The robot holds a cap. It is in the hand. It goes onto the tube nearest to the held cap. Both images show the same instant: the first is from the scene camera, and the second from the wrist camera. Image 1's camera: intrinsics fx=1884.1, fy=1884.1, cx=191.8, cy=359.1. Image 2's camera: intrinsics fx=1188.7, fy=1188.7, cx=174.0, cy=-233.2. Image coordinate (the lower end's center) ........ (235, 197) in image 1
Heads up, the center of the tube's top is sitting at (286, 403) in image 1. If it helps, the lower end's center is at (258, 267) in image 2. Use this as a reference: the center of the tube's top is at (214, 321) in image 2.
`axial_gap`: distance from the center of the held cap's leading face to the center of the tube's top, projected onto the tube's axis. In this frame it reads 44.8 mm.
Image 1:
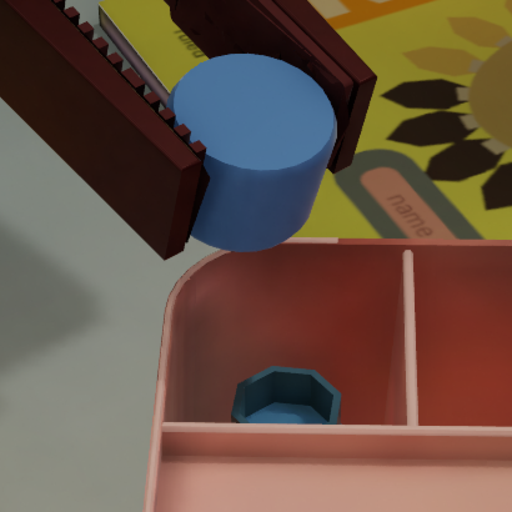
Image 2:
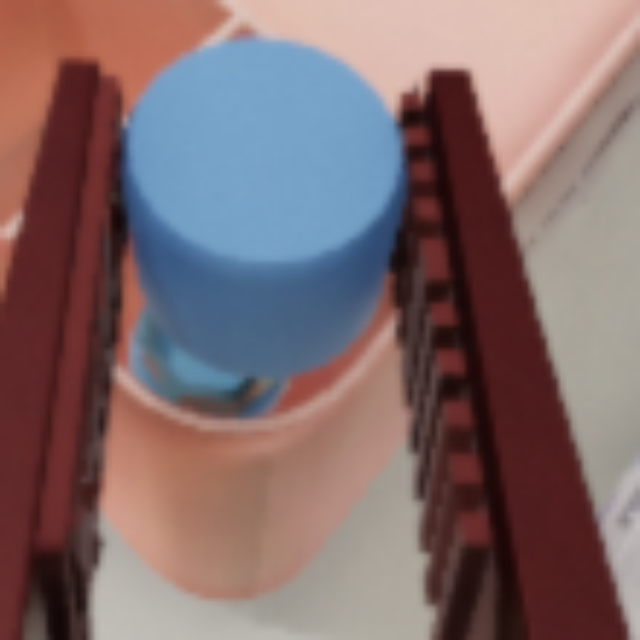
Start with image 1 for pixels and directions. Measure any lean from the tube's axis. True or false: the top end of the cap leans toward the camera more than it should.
True
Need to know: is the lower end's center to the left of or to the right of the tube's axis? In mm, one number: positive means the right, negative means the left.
-9.1
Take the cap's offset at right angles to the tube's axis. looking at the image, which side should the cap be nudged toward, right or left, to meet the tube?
right
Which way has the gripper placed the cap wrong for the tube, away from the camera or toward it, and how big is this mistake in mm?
Away from the camera, 4.4 mm.
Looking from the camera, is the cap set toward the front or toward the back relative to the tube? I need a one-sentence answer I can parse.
It is set toward the back.
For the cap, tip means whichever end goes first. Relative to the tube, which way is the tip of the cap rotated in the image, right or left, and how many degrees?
Left, 9 degrees
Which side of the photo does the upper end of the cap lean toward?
The right.
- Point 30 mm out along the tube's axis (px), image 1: (288, 280)
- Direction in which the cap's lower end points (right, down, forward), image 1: [-0.12, 0.60, 0.79]
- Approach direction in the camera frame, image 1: [0.02, 0.72, 0.69]
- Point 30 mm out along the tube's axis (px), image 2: (218, 235)
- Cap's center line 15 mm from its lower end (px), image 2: (261, 178)
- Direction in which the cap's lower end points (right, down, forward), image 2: [0.02, 0.82, 0.57]
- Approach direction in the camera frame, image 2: [0.01, 0.68, 0.73]
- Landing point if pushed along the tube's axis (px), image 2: (243, 394)
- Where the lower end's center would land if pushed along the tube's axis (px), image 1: (237, 386)
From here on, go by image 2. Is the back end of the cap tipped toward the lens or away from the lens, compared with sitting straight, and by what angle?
Away from the lens, 12°
